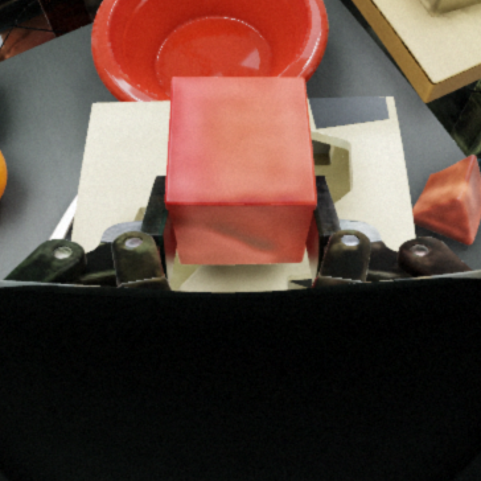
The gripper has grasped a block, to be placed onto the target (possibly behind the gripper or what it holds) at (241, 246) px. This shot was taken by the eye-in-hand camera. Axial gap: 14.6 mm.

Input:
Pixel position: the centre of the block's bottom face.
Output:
(240, 207)
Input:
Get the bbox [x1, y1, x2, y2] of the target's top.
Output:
[50, 94, 432, 411]
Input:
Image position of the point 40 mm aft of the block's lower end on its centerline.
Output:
(235, 157)
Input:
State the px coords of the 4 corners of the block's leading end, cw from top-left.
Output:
(183, 155), (295, 151), (303, 263), (179, 266)
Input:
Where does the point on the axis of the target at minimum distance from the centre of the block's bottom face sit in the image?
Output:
(240, 234)
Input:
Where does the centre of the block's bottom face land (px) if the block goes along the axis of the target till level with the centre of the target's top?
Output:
(241, 220)
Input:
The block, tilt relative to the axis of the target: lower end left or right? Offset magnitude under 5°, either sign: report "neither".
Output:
neither
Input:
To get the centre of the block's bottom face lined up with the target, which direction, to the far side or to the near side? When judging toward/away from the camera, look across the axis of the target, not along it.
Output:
Near side
